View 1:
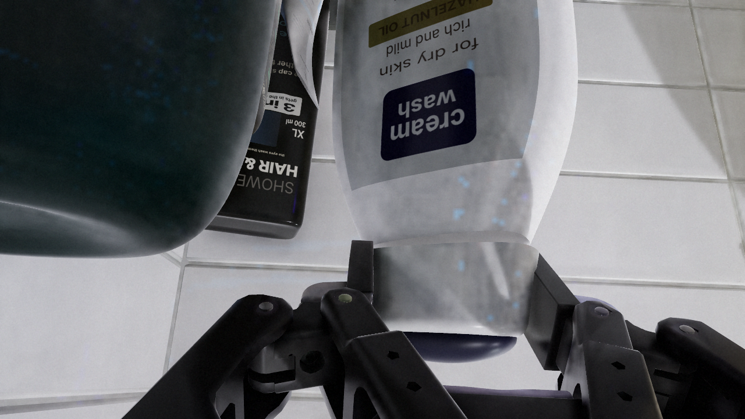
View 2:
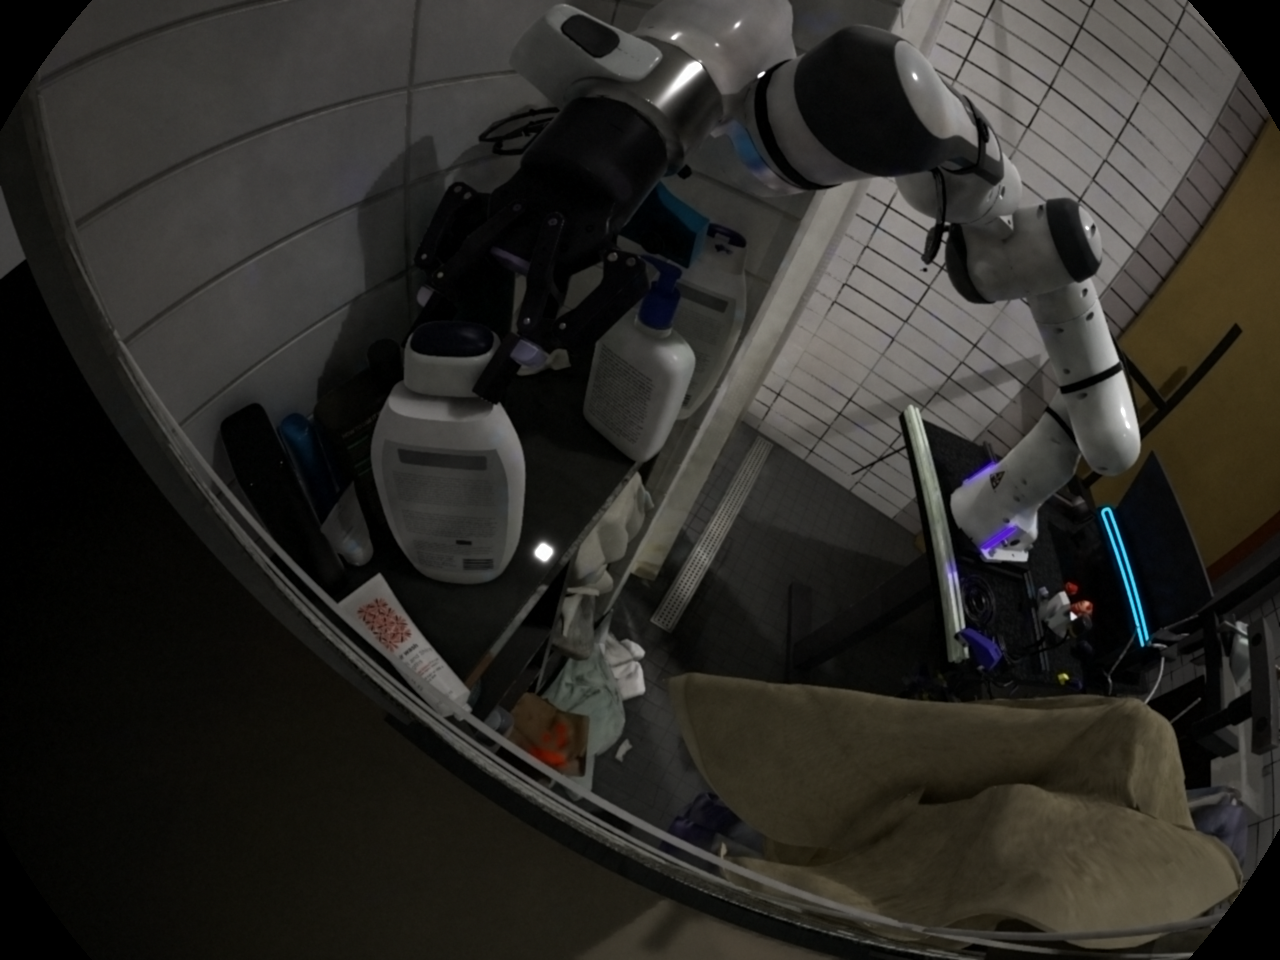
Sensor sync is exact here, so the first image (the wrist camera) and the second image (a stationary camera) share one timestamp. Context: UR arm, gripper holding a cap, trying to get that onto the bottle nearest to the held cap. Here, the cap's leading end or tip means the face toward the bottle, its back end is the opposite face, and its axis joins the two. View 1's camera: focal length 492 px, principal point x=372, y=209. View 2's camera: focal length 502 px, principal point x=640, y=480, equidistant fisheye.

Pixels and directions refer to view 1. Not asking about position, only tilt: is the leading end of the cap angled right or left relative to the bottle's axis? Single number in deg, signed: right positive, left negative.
1

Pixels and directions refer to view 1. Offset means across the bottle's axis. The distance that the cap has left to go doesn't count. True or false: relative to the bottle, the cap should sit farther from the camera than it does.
True

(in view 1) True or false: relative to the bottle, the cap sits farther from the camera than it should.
False

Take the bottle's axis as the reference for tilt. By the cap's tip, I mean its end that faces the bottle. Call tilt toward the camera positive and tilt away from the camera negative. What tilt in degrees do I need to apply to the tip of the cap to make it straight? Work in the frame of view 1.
-5°

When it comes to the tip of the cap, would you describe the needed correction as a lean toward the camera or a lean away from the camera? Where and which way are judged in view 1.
Away
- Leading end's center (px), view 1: x=444, y=253
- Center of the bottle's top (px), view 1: x=444, y=248
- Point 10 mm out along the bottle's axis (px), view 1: x=444, y=275
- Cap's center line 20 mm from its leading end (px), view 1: x=443, y=314
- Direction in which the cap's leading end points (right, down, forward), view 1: [0.05, -0.97, 0.26]
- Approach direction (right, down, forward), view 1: [0.04, -0.94, 0.34]
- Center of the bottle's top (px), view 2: x=441, y=398
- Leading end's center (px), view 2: x=455, y=374
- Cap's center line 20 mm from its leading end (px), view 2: x=452, y=349
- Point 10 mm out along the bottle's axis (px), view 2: x=440, y=385
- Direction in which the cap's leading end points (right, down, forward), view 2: [-0.19, 0.52, 0.83]
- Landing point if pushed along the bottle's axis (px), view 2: x=455, y=382
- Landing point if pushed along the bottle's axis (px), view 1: x=444, y=236

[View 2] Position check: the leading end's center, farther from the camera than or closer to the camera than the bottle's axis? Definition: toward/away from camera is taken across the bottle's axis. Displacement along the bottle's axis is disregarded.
Farther

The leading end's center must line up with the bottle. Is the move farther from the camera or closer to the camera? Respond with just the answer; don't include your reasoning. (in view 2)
Closer
